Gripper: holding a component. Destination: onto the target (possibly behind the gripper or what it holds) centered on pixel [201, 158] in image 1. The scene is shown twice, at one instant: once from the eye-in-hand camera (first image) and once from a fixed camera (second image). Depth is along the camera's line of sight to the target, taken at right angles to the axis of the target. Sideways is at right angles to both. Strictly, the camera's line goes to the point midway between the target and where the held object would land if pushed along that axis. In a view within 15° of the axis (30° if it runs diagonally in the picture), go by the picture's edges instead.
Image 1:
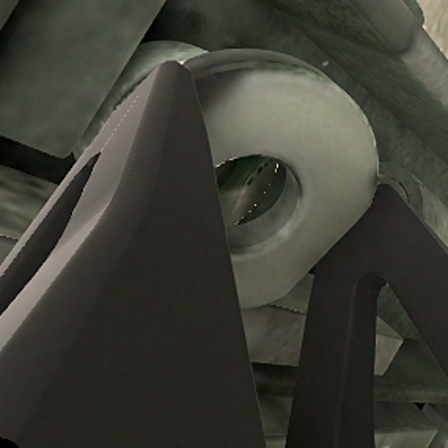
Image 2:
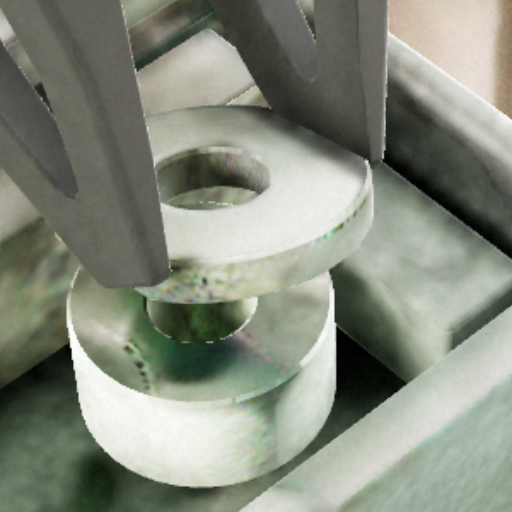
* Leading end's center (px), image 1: [235, 181]
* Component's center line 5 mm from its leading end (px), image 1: [243, 198]
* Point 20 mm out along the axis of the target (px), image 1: [254, 203]
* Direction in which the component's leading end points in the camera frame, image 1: [-0.30, -0.45, 0.84]
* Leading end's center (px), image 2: [214, 219]
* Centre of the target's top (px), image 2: [199, 298]
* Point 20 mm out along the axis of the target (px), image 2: [192, 207]
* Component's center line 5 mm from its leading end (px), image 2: [211, 189]
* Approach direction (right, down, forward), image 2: [0.02, 0.66, 0.75]
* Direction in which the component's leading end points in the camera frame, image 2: [0.06, 0.85, 0.52]
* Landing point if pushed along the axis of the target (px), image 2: [220, 294]
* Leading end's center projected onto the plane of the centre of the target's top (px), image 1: [194, 147]
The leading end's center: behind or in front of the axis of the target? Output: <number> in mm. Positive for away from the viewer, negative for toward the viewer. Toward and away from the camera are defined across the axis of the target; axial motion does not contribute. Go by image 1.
-3.0
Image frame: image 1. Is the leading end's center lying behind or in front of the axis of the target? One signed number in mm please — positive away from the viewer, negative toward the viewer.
-3.0
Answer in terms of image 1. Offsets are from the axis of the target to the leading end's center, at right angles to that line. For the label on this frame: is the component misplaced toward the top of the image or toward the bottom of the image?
Top
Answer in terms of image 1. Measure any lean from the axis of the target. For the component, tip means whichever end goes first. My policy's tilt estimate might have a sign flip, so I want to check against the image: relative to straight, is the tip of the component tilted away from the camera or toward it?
The tip is tilted away from the camera.
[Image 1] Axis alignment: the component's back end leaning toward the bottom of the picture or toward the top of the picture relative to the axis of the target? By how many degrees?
Down, 16°
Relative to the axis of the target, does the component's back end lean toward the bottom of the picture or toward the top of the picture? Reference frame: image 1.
Down
